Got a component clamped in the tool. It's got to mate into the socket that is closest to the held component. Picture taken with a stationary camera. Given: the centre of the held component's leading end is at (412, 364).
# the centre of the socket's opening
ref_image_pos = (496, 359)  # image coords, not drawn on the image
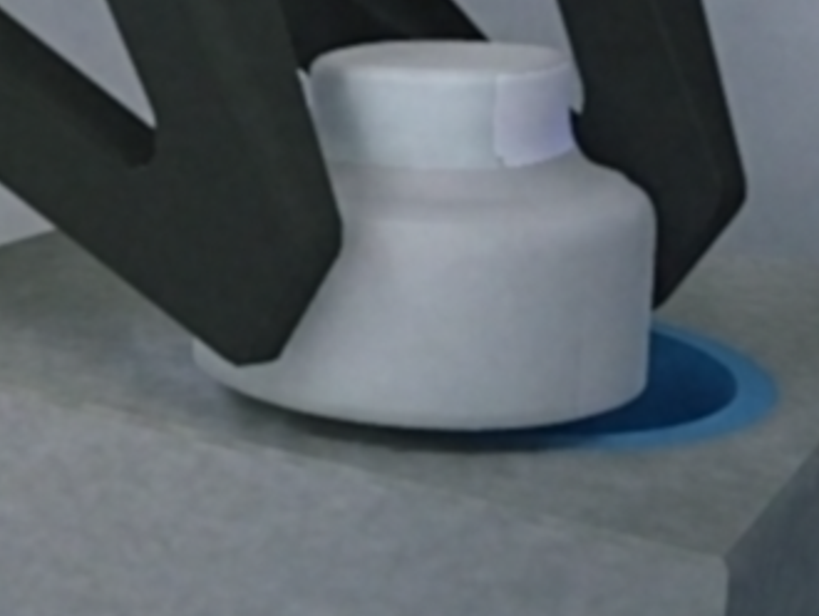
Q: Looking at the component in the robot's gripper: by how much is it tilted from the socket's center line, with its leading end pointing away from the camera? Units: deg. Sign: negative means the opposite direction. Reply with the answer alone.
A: -1
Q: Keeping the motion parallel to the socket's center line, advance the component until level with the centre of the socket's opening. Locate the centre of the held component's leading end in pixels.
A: (411, 379)
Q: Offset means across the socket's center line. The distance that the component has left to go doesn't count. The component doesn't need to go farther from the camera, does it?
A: Yes, it does.
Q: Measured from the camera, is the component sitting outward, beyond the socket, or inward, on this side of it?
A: Inward
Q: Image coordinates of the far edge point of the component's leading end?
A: (420, 312)
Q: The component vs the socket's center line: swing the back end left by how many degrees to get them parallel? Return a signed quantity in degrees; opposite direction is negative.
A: -1
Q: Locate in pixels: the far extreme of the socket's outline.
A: (495, 302)
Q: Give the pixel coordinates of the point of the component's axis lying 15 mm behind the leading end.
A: (420, 171)
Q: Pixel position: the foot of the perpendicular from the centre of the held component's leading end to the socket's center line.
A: (497, 344)
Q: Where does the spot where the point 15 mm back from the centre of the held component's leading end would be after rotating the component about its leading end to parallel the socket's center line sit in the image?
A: (422, 172)
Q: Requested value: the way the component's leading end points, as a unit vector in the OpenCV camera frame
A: [0.00, 0.99, 0.16]
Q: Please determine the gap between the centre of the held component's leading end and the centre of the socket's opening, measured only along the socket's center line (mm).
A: 1 mm
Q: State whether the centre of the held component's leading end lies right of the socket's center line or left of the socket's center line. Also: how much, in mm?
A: left, 6 mm
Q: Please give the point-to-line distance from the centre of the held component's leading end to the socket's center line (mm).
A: 10 mm
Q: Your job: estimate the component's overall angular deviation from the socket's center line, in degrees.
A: 2°
